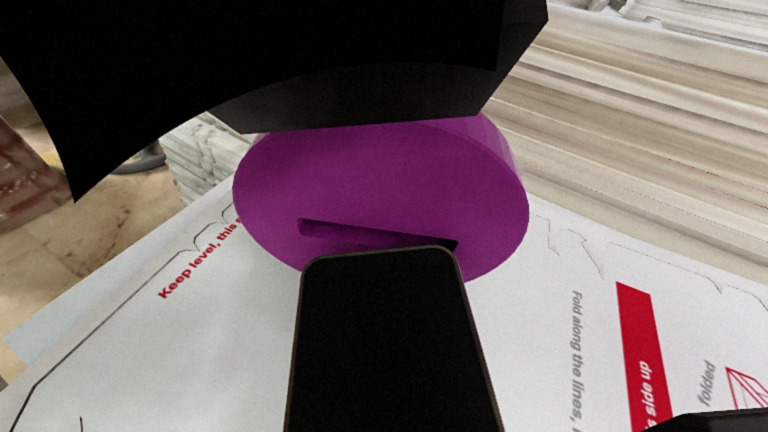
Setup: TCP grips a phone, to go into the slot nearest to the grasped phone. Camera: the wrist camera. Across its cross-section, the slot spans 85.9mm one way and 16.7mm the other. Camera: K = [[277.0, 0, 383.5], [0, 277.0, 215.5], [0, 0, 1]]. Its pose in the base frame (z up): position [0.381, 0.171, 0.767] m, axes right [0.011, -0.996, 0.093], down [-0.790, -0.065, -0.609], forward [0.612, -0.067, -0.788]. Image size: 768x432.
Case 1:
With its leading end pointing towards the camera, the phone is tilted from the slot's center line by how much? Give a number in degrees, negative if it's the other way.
-1

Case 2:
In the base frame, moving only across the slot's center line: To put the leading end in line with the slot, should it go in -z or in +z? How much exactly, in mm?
+z, 4.6 mm

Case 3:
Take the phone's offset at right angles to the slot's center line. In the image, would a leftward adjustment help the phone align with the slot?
Yes

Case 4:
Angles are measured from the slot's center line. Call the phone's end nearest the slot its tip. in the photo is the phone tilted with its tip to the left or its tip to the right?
left

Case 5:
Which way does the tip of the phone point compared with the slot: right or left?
Left

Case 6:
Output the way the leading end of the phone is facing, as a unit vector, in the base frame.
[1.00, 0.09, -0.02]

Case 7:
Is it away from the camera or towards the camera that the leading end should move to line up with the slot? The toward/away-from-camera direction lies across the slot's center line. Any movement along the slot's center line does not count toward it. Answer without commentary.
Towards

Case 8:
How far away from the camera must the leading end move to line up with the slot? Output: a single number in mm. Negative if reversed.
-4.6

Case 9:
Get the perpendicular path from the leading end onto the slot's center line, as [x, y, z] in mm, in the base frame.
[0.1, 1.3, 4.6]

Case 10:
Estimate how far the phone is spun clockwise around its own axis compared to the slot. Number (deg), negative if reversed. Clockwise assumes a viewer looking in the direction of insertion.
-10
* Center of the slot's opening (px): [377, 238]
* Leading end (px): [378, 252]
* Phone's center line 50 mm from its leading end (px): [386, 353]
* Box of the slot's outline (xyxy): [296, 217, 460, 256]
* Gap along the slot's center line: 6.4 mm
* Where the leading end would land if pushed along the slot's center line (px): [379, 242]
